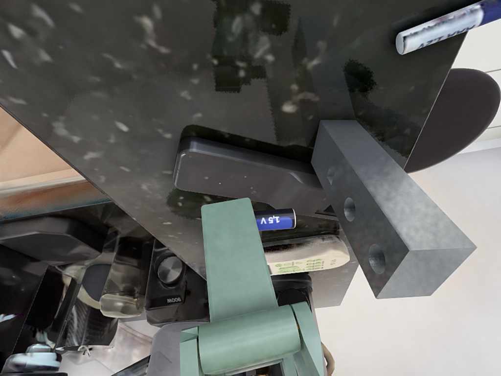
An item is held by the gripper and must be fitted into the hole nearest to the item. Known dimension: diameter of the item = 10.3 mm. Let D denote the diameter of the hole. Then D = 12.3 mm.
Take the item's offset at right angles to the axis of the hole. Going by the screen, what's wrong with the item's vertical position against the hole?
It's low

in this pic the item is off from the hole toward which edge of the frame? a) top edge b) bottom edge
b
